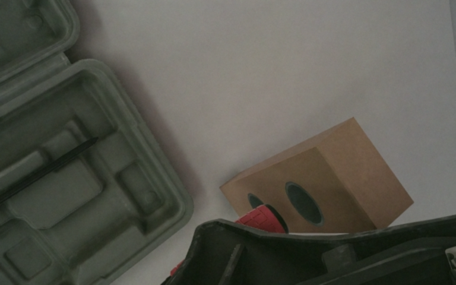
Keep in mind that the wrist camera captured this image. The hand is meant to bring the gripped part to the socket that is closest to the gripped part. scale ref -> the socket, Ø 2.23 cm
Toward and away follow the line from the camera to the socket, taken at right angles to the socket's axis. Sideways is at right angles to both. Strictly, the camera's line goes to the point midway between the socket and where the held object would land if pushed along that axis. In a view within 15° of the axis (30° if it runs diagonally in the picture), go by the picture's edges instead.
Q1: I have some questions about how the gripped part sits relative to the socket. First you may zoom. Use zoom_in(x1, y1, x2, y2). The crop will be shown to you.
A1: zoom_in(250, 160, 350, 260)
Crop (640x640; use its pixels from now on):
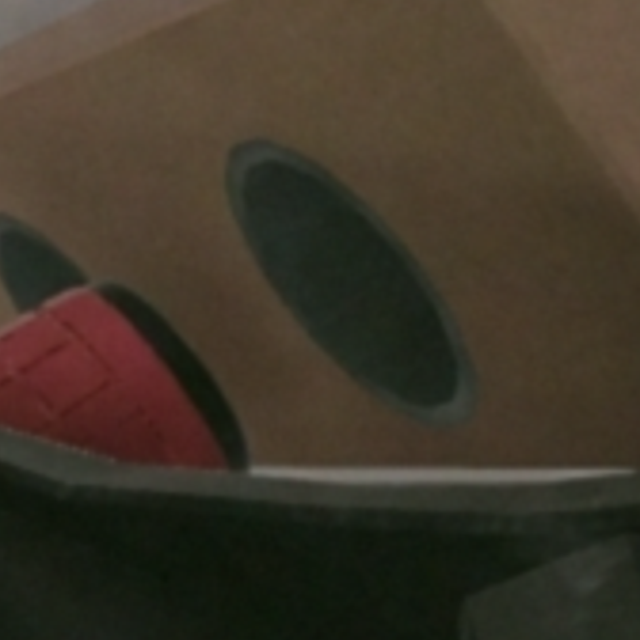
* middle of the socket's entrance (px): x=346, y=284
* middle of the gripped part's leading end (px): x=192, y=363
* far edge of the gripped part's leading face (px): x=175, y=378
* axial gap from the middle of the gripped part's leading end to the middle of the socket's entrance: 12.3 mm

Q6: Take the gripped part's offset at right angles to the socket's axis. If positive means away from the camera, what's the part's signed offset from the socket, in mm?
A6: +2.7 mm

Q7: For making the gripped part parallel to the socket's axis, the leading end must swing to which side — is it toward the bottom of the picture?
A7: no
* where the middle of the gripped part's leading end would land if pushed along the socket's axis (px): x=314, y=266
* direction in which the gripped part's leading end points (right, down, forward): [0.81, -0.55, 0.20]

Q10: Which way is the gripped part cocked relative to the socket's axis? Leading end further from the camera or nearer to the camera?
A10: nearer

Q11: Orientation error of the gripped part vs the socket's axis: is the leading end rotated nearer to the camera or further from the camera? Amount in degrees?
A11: 7° nearer
